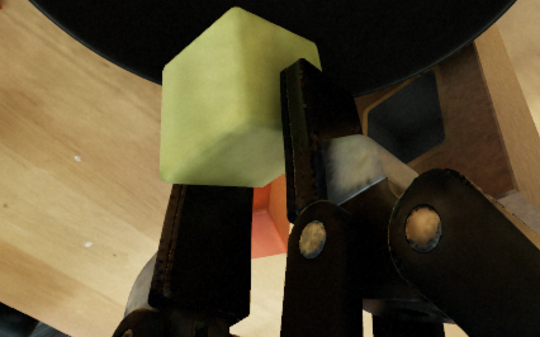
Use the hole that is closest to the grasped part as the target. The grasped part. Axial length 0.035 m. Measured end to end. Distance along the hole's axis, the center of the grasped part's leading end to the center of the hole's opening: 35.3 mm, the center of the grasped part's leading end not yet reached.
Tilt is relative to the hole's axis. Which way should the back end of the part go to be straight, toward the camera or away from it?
Away from the camera, by 24°.
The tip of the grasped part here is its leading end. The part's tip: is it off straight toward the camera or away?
Away, by 24°.
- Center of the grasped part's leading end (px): (291, 113)
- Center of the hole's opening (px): (401, 124)
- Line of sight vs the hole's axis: 50°
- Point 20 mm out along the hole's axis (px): (363, 88)
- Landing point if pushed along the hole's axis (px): (368, 175)
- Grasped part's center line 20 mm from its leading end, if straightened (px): (240, 71)
